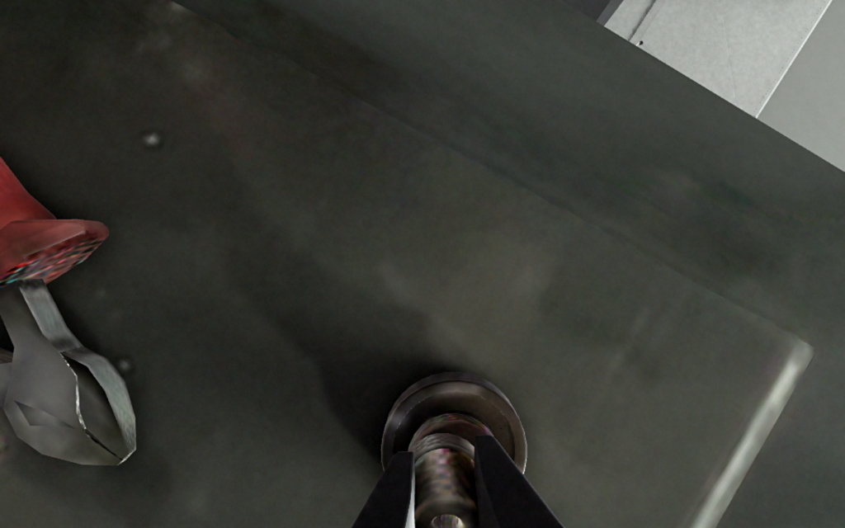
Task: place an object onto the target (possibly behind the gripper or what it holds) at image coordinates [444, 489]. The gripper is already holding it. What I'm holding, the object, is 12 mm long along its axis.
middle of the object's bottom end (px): (444, 470)
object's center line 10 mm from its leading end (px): (446, 515)
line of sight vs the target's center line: 20°
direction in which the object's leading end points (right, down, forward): [-0.01, -0.45, 0.89]
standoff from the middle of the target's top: 0.40 cm
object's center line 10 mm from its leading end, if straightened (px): (445, 490)
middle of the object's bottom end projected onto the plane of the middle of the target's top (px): (444, 463)

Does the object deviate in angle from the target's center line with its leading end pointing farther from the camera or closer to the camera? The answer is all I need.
closer

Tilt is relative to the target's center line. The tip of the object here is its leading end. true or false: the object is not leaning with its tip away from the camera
true

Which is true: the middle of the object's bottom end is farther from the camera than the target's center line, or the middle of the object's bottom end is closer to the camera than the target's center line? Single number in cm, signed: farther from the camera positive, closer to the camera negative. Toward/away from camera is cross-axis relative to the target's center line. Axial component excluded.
-0.47

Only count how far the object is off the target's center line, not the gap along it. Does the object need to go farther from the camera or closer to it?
Farther from the camera, by 4.7 mm.
